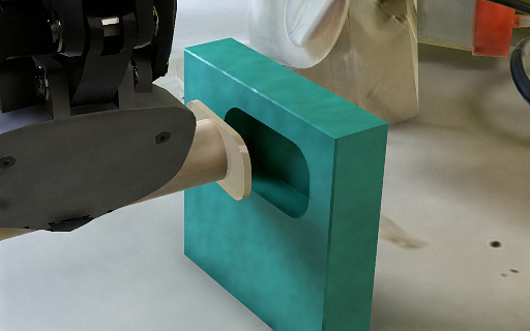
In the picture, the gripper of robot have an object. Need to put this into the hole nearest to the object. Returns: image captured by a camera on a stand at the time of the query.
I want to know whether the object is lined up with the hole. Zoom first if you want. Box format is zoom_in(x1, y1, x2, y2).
zoom_in(130, 30, 350, 250)
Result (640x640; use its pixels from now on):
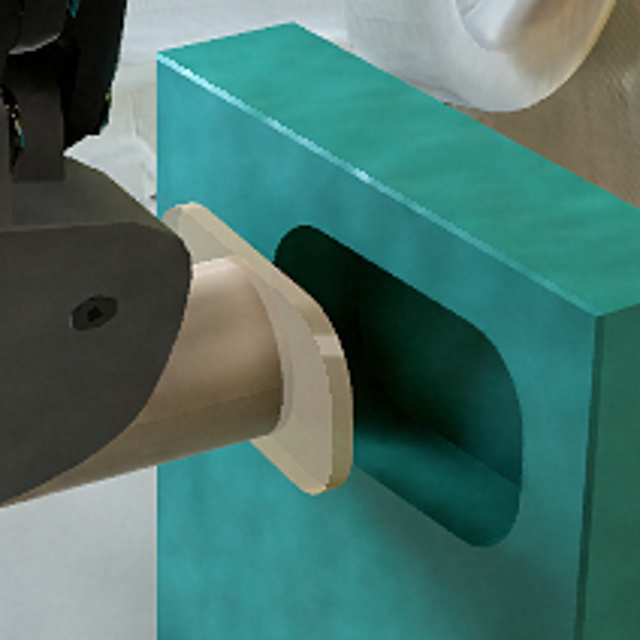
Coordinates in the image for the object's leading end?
[260, 342]
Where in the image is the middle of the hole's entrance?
[390, 383]
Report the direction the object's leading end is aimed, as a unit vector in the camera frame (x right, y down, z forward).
[0.88, -0.24, 0.42]
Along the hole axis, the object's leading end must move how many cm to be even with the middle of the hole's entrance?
0.55 cm
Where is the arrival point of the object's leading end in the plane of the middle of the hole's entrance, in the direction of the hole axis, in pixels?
[306, 329]
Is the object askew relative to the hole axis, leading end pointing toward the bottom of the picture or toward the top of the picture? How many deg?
down, 1°
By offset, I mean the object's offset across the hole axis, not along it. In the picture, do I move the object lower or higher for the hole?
Move it lower in the picture.
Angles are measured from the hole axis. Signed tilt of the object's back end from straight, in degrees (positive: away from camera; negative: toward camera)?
+7°
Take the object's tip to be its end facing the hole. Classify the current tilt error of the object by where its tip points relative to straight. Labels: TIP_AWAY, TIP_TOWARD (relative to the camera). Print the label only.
TIP_TOWARD
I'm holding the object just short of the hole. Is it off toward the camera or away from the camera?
It's off away from the camera.
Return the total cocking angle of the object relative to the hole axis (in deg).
8°
